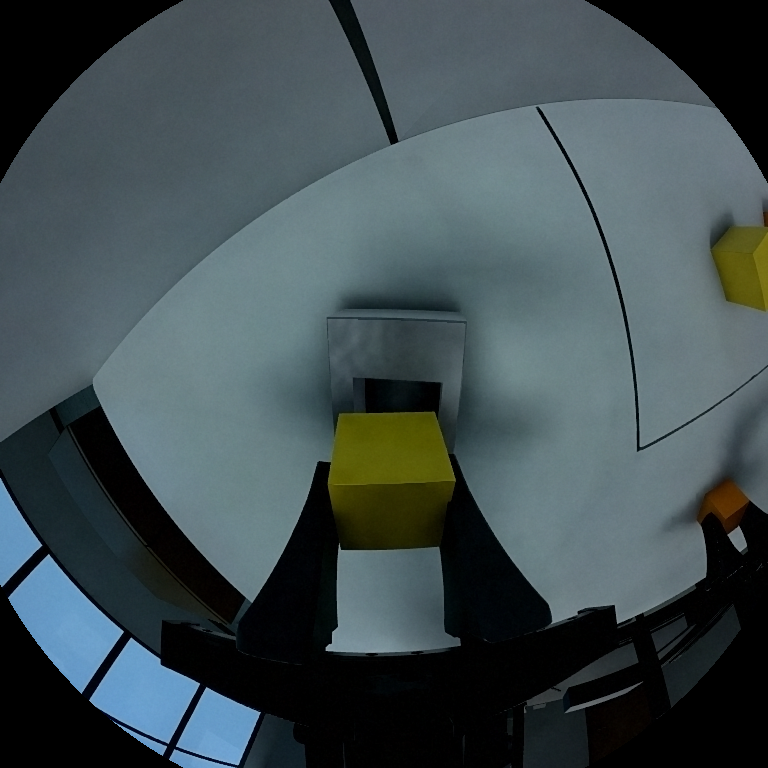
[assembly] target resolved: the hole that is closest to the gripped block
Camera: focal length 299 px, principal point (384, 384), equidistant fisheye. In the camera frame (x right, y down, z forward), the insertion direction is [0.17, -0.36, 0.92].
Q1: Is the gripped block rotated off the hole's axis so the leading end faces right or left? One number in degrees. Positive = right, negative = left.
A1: -12
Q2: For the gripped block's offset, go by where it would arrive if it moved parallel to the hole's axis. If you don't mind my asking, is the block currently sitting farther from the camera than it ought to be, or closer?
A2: farther
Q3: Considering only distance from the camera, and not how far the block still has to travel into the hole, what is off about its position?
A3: It is too far from the camera
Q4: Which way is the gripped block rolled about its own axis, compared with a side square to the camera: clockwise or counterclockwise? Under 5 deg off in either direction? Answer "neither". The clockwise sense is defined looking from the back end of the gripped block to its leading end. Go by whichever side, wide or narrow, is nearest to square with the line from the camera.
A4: neither
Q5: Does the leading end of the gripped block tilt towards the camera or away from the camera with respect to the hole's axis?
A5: towards
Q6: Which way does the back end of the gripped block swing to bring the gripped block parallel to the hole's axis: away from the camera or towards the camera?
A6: towards
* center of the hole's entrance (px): (396, 420)
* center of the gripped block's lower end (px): (387, 449)
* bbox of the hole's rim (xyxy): [352, 377, 442, 459]
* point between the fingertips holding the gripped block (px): (388, 463)
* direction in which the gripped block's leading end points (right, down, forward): [-0.03, -0.47, 0.88]
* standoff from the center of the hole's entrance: 13 mm
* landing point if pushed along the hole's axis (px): (391, 434)
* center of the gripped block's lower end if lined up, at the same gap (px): (392, 434)
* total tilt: 13 deg
